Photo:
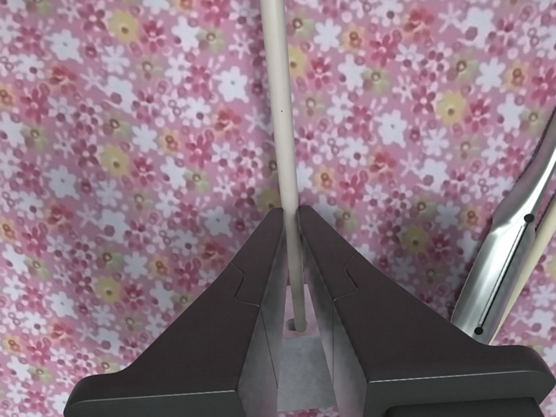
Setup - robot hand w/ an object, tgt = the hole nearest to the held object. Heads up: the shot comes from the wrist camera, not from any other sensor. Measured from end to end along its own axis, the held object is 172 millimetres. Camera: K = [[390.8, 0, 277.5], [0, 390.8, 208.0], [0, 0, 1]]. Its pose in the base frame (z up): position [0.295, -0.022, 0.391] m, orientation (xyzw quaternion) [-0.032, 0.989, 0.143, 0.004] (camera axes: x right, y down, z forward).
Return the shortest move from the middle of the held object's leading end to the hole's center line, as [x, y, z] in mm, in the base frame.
[1.9, 0.3, -7.6]
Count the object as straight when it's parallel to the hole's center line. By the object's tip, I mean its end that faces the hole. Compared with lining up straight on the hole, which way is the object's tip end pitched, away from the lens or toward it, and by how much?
Away from the lens, 11.6°
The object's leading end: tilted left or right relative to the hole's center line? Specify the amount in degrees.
left, 0.9°
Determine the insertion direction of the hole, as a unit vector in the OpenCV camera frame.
[0.11, 0.95, 0.28]
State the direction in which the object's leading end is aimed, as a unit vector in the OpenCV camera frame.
[0.09, 0.88, 0.47]
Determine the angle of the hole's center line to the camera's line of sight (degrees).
57.2°
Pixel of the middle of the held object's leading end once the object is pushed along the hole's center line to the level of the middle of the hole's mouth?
(301, 334)
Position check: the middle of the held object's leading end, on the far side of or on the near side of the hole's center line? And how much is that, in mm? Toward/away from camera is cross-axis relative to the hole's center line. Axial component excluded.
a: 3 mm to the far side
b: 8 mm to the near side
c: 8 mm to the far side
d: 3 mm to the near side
b
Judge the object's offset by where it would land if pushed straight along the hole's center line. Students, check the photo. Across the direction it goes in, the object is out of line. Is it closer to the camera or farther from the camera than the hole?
Closer
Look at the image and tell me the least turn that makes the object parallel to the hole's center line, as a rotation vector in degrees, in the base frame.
[11, 2, 1]
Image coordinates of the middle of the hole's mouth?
(296, 324)
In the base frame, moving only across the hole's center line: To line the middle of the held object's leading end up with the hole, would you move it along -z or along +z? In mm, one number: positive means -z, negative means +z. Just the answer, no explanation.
8
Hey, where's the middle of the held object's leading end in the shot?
(301, 329)
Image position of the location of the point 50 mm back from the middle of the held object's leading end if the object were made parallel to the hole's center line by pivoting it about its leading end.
(287, 205)
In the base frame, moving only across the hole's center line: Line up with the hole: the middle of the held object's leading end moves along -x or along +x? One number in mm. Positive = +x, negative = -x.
2
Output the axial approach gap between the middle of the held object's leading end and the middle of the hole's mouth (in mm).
3 mm
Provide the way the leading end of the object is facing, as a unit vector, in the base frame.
[-0.15, 0.97, -0.20]
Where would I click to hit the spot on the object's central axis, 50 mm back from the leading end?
(291, 216)
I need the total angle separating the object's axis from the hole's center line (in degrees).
11.7°
